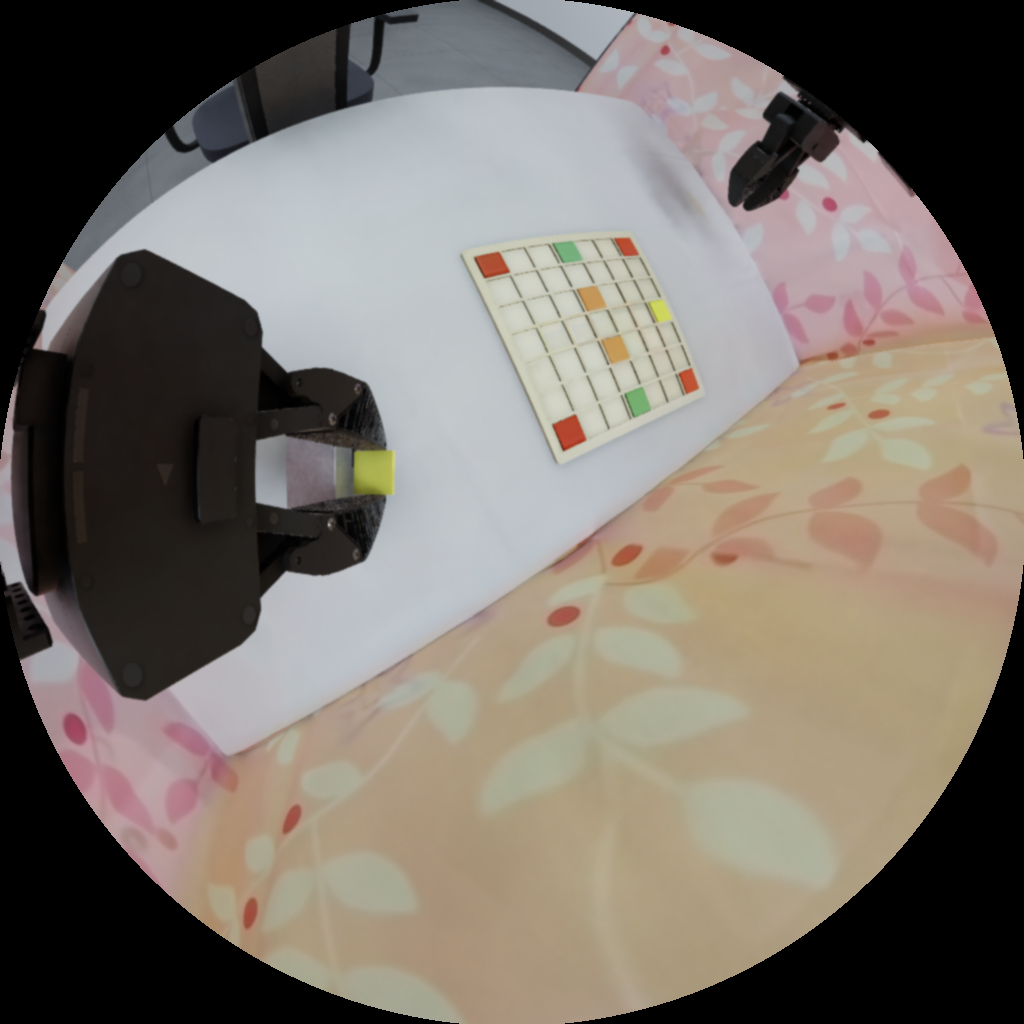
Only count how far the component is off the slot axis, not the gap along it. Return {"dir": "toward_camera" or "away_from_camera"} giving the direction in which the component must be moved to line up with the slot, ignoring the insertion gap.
{"dir": "away_from_camera"}

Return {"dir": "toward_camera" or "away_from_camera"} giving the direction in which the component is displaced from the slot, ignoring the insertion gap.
{"dir": "toward_camera"}

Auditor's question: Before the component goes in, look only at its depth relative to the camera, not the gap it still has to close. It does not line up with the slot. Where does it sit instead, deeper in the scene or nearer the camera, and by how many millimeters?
Nearer the camera, 6.1 mm

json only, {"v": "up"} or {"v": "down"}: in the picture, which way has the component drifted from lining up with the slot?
{"v": "down"}

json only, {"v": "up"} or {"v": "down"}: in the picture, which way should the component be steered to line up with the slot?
{"v": "up"}
